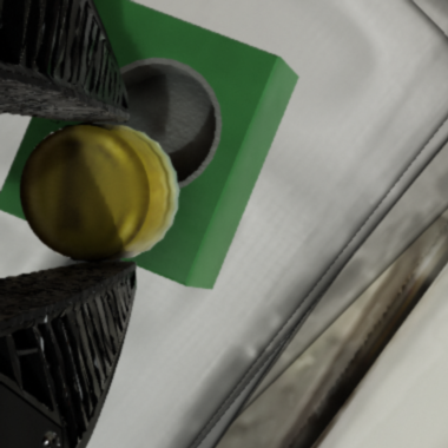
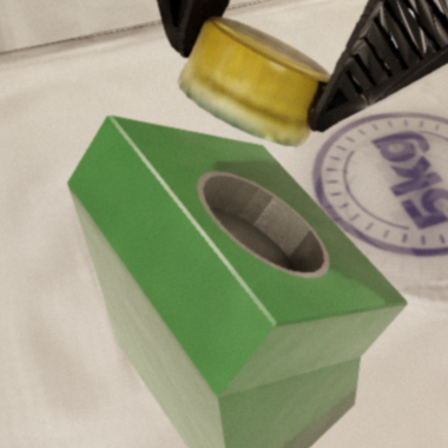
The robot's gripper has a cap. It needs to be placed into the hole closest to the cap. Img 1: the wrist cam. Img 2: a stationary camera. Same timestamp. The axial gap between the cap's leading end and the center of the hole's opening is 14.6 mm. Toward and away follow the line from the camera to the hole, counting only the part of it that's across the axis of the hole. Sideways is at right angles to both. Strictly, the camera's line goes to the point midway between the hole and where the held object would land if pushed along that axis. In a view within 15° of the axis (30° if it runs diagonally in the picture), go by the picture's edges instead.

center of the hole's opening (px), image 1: (153,126)
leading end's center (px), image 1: (114,192)
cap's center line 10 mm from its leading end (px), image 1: (92,192)
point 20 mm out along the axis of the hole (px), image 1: (115,105)
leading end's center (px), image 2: (243,110)
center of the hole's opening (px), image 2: (265,222)
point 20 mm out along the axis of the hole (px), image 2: (323,144)
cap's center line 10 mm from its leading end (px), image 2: (265,65)
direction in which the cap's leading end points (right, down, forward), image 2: [-0.45, 0.83, 0.33]
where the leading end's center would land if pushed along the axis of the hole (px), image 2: (205,166)
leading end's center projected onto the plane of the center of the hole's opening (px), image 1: (142,201)

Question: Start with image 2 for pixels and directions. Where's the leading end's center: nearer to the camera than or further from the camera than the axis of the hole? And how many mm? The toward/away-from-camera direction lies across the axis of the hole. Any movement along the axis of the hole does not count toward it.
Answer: further, 5.7 mm

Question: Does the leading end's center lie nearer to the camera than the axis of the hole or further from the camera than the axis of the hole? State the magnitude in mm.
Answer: further, 5.7 mm

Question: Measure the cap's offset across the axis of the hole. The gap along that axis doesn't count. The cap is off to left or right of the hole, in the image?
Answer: Left

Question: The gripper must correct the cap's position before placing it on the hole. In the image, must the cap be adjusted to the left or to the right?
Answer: To the right

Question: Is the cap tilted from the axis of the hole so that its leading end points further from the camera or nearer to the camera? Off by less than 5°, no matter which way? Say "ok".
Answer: ok

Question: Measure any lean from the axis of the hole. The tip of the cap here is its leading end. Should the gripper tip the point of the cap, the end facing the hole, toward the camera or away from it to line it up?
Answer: Away from it

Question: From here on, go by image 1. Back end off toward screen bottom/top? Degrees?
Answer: Toward screen bottom, 8°

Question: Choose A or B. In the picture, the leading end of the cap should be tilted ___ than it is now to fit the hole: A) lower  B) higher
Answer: A

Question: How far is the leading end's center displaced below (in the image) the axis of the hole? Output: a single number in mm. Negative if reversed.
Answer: 16.7

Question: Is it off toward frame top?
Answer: No
